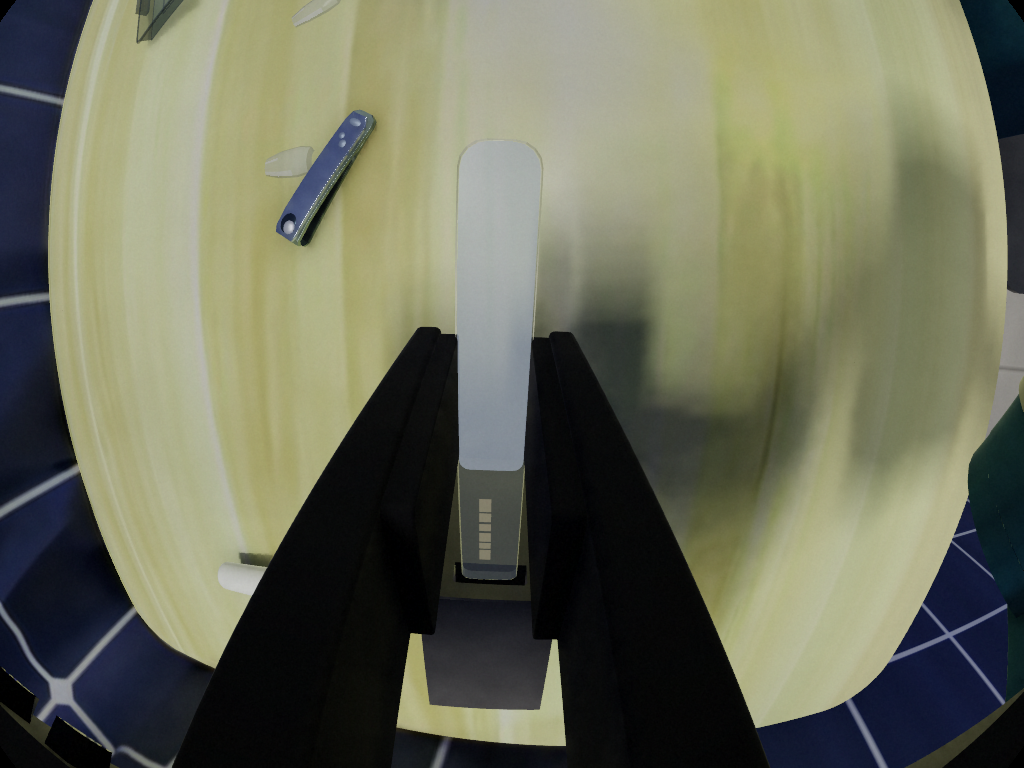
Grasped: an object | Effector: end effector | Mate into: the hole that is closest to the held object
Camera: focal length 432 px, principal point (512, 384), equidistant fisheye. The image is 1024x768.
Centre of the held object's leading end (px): (489, 575)
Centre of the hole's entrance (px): (490, 573)
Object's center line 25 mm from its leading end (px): (490, 495)
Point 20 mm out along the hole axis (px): (493, 502)
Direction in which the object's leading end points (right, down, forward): [-0.04, 0.91, 0.42]
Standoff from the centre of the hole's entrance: 0.7 mm
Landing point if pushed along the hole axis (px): (489, 578)
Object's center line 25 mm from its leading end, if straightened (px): (492, 482)

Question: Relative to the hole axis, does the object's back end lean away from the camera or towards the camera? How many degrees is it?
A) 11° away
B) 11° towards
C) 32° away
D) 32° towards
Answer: B

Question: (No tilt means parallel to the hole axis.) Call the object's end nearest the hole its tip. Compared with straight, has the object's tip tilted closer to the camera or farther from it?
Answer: Farther from the camera.

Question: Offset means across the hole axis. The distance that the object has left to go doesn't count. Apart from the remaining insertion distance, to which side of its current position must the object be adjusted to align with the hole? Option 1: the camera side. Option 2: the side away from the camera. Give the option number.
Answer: 2

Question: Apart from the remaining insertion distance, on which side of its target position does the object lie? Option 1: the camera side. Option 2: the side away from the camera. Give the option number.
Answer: 1

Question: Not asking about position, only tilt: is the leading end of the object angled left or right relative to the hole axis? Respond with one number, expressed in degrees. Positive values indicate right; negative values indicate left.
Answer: 1
